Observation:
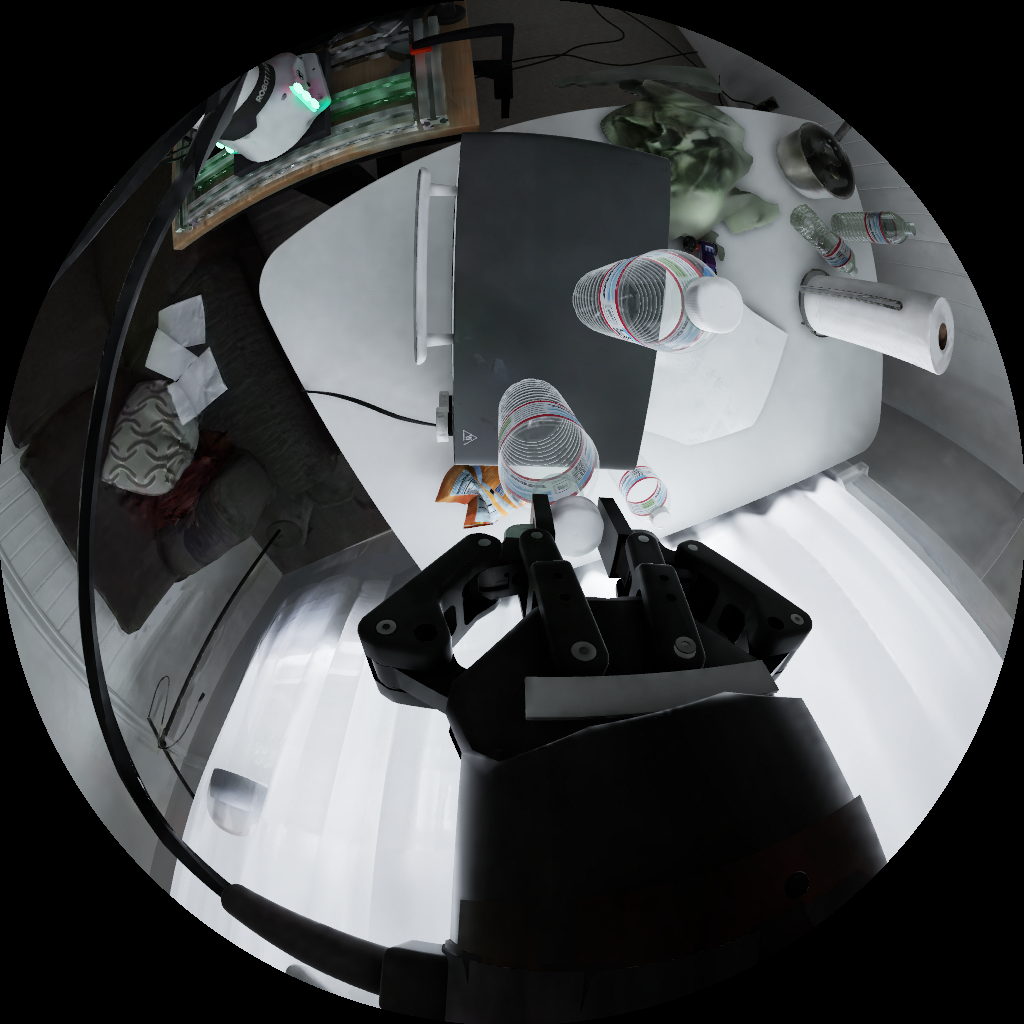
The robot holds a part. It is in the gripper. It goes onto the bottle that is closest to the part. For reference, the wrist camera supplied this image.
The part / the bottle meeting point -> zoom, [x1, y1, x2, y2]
[490, 450, 630, 590]
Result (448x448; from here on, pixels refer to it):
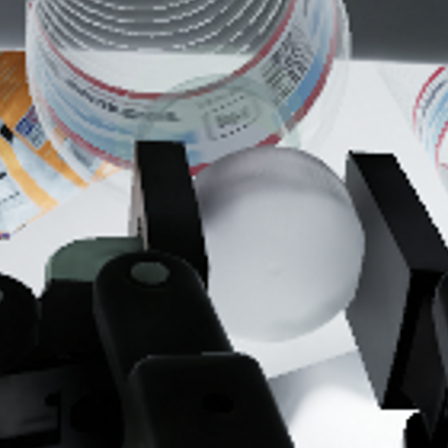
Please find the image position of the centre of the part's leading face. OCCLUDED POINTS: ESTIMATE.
(263, 229)
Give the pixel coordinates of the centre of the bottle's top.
(216, 154)
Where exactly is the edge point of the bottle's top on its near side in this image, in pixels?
(194, 81)
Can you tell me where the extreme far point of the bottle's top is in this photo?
(236, 222)
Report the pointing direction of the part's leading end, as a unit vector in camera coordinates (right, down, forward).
[0.00, -0.47, 0.88]
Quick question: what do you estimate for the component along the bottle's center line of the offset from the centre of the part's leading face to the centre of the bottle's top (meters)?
0.023
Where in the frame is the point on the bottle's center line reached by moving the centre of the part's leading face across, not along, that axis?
(238, 234)
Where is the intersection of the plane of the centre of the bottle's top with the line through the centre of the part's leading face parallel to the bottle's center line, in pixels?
(239, 149)
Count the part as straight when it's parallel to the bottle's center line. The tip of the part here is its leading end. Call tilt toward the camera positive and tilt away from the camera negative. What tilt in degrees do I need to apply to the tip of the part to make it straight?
+5°
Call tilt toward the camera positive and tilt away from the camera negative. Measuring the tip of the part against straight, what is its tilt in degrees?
-5°
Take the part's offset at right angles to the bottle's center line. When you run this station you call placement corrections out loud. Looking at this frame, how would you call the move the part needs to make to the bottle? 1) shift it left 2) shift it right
1
